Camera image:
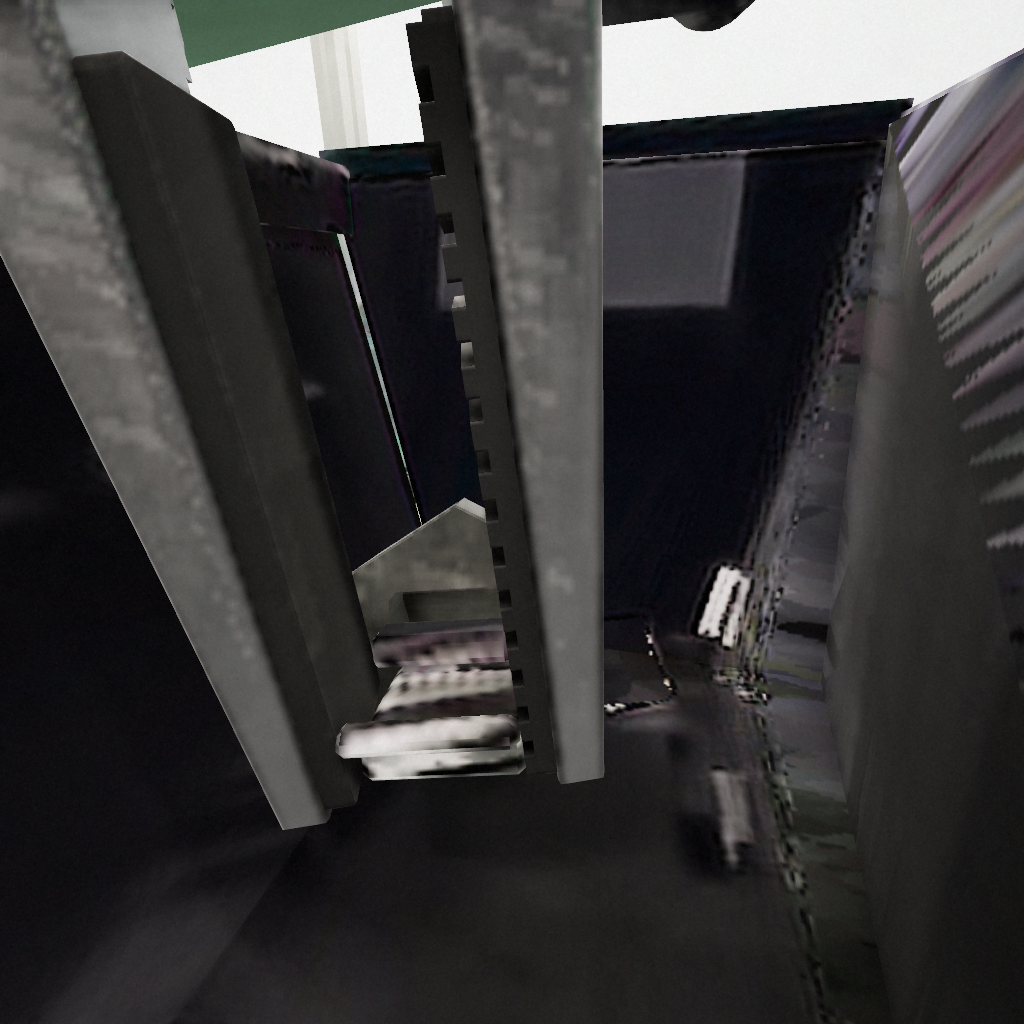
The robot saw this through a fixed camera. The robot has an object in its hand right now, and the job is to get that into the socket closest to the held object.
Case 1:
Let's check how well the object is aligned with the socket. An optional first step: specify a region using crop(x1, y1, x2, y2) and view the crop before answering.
crop(330, 550, 650, 870)
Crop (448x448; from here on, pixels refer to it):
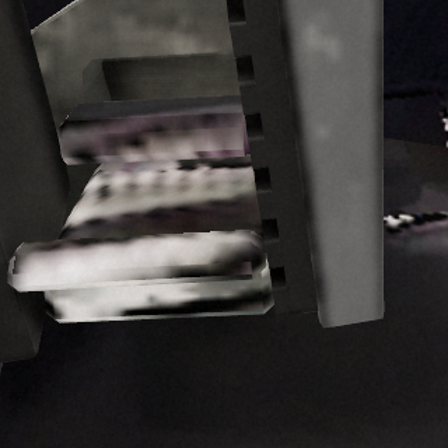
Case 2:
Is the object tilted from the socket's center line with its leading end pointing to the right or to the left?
Right
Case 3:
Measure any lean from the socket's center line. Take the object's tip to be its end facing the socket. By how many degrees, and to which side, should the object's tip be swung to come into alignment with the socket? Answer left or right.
3 degrees, left
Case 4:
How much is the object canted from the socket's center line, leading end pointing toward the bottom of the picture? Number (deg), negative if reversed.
-3
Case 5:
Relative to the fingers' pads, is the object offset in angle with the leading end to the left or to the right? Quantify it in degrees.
3 degrees right
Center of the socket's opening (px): [186, 120]
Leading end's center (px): [174, 151]
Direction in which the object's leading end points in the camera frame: [0.02, -0.10, 0.99]
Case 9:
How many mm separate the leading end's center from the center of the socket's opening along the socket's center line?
Can't tell exactly from nearly end-on: about 10 to 21 mm. A side view would help.
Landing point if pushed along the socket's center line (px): [180, 119]
